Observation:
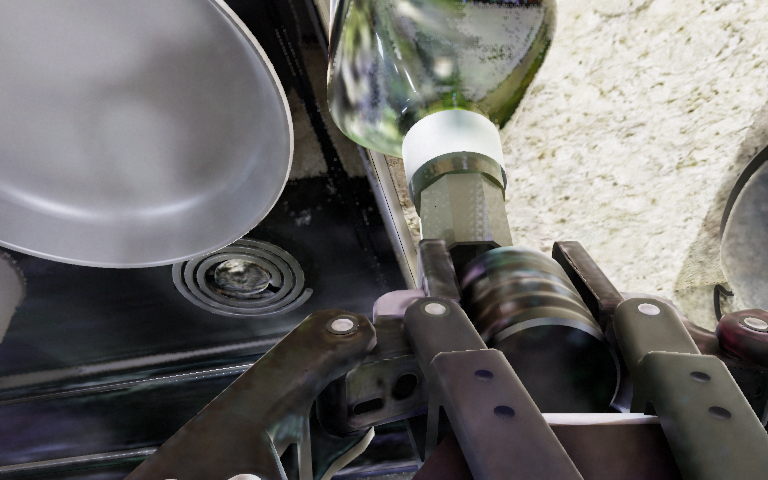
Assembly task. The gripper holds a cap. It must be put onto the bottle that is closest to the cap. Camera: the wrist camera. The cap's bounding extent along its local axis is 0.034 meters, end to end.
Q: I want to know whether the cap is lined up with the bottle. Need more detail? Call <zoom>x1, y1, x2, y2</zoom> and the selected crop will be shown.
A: <zoom>280, 10, 750, 480</zoom>
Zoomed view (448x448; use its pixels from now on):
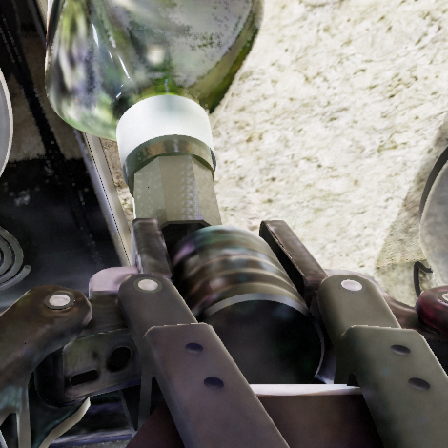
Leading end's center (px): (218, 278)
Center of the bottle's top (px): (181, 246)
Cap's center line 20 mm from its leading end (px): (235, 321)
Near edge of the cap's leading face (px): (207, 226)
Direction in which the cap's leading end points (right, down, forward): [-0.02, -0.40, 0.92]
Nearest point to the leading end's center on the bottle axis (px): (189, 300)
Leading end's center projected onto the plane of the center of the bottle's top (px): (207, 223)
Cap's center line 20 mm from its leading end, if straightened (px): (231, 348)

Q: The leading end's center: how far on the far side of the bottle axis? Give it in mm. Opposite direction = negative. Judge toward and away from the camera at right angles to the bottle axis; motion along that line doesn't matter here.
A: -8.5

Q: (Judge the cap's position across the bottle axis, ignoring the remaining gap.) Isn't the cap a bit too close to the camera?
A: Yes

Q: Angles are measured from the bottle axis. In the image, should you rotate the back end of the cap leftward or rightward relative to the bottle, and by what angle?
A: Leftward, 5.0°

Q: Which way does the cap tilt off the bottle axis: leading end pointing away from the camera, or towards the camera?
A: Away

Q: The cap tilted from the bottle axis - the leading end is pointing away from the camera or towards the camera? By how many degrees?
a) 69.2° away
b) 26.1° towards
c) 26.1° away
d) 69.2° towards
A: c
